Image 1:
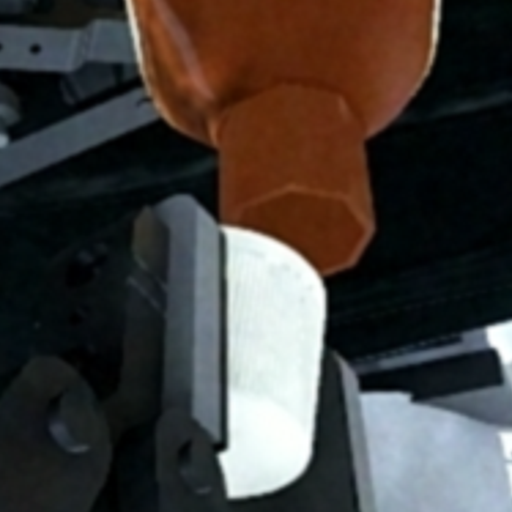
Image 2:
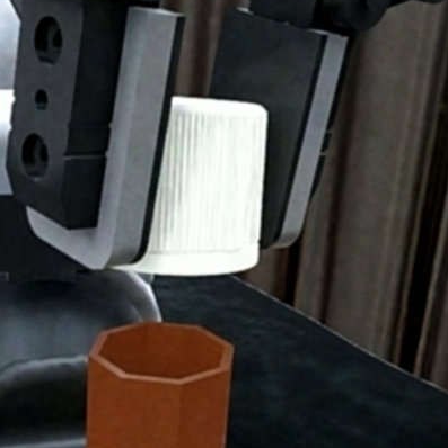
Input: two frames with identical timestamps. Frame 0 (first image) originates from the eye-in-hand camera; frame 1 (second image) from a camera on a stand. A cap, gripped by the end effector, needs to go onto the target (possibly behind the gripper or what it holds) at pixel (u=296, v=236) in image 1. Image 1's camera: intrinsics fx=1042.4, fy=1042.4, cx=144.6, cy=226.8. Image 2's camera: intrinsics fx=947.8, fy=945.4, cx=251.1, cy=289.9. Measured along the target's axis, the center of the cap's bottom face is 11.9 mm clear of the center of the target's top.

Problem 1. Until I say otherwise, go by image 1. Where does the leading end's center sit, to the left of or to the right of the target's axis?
left
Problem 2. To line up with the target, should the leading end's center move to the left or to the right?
right
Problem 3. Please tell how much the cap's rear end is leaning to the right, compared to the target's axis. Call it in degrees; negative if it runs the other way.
-8
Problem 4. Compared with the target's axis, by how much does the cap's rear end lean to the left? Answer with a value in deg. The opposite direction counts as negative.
8
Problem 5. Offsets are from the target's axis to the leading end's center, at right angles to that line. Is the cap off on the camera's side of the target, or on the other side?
the camera's side
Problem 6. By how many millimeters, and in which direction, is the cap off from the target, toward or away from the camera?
2.2 mm toward the camera
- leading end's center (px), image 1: (223, 292)
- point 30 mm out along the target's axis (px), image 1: (307, 408)
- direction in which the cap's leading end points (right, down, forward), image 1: [0.19, -0.74, 0.64]
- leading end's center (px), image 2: (169, 256)
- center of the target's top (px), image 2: (163, 349)
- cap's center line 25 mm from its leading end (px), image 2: (176, 102)
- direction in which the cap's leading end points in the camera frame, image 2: [-0.07, 0.97, 0.23]
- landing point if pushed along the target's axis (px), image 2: (165, 321)
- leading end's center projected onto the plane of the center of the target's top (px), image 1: (223, 229)
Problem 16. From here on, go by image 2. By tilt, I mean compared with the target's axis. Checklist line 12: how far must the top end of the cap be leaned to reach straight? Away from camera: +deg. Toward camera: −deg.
-8°
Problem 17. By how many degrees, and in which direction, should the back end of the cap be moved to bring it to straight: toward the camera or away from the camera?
8°, toward the camera
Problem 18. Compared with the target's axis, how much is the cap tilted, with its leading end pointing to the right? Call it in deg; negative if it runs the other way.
1
